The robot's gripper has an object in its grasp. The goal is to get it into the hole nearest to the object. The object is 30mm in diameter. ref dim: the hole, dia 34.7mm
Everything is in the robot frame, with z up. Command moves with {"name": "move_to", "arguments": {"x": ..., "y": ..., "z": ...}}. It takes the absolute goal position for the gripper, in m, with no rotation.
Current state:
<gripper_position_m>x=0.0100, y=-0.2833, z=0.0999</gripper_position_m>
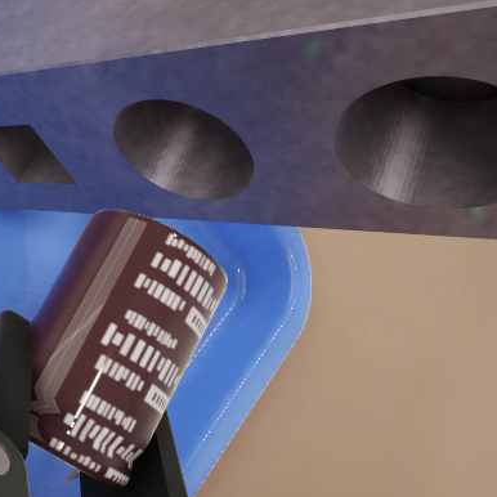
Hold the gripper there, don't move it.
{"name": "move_to", "arguments": {"x": 0.0100, "y": -0.2833, "z": 0.0999}}
